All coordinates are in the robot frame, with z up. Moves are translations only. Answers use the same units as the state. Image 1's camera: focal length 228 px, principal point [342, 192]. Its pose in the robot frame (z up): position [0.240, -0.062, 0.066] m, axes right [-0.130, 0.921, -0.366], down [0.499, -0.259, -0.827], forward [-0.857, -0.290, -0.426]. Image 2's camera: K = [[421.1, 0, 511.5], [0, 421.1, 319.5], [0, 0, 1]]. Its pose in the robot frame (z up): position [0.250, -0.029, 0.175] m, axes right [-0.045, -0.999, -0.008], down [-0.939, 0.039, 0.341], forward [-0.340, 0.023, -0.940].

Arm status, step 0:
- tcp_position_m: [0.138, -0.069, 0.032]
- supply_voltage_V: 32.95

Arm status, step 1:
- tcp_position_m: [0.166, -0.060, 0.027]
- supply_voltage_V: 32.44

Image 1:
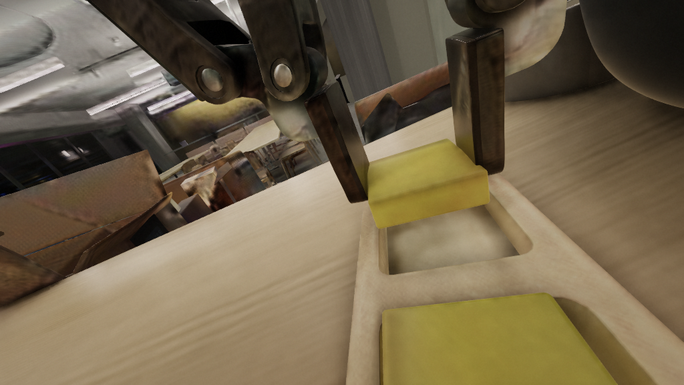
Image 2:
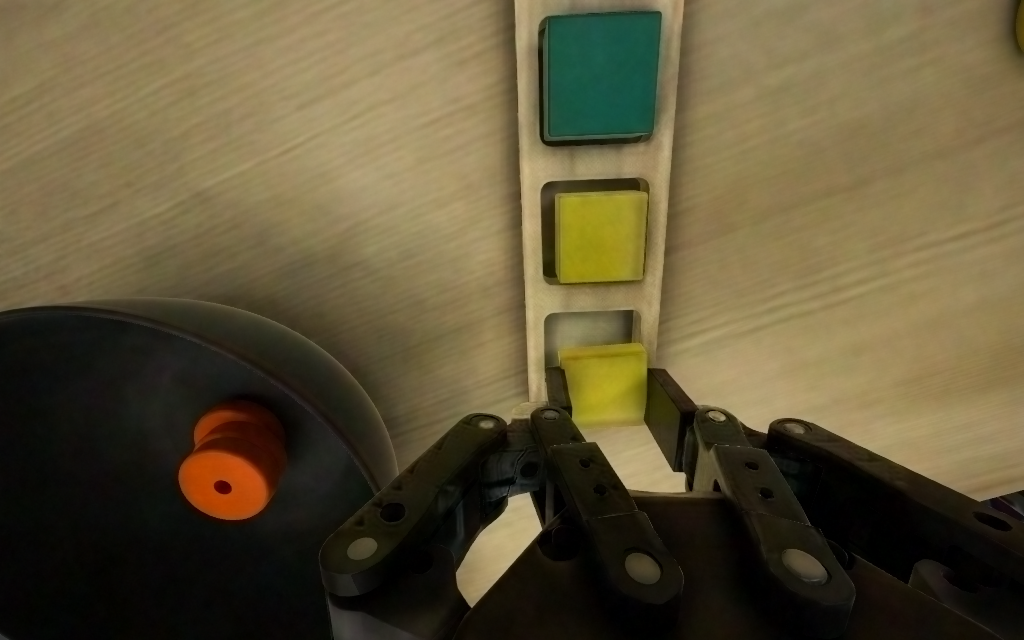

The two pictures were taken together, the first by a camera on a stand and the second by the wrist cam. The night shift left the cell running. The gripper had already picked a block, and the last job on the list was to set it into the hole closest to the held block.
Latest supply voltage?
32.44 V
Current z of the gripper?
0.027
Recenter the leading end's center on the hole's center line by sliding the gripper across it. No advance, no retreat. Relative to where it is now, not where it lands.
[0.008, 0.002, 0.000]
